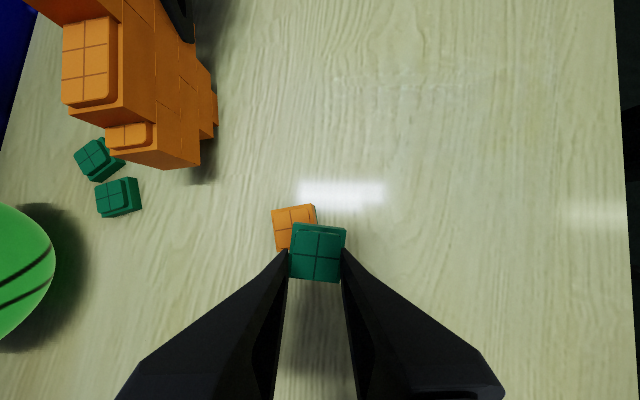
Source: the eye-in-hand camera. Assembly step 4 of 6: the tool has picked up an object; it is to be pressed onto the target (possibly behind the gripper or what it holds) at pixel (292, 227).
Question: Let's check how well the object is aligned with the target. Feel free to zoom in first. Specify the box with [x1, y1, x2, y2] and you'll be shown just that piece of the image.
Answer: [250, 130, 420, 300]
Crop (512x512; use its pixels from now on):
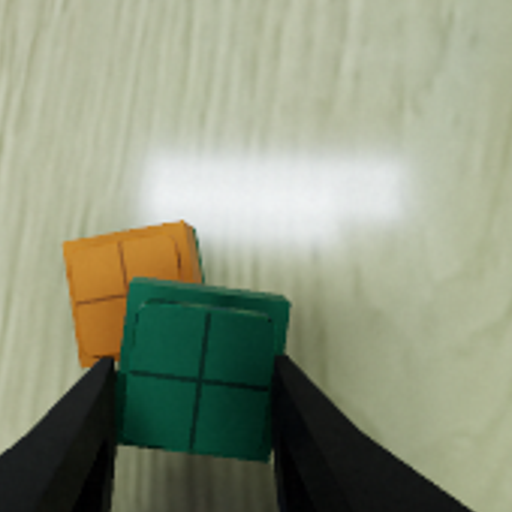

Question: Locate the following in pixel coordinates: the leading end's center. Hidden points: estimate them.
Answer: [199, 360]

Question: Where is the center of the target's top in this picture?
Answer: [127, 294]

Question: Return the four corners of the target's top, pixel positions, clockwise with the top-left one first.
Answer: [65, 249], [173, 230], [192, 341], [82, 360]

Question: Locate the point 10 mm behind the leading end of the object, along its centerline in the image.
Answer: [199, 374]

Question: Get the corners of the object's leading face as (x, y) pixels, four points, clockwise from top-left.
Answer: [134, 275], [284, 294], [264, 444], [114, 425]

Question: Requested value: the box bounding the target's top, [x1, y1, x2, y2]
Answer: [65, 230, 192, 360]

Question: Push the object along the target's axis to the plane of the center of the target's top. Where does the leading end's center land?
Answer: [206, 349]

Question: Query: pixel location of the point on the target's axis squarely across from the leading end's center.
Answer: [111, 298]

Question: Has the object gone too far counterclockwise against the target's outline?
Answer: No

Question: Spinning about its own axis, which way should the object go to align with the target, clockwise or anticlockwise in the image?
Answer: It should go anticlockwise.

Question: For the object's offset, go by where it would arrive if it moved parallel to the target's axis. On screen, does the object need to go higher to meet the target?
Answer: Yes

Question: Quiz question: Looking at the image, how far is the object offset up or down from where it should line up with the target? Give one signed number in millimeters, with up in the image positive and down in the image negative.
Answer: -12.8 mm

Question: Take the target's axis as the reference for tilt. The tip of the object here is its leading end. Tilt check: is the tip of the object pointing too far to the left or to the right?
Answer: left

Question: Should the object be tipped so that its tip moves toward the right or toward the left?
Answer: Its tip should move toward the right.

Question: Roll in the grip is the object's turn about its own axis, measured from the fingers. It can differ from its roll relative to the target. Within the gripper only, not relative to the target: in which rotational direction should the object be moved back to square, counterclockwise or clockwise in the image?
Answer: Counterclockwise

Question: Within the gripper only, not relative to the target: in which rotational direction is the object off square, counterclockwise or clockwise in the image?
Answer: Clockwise

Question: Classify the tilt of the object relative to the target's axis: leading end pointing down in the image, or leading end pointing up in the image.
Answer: up

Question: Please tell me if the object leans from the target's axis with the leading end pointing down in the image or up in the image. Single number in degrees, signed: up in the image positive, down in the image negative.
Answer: 6.3
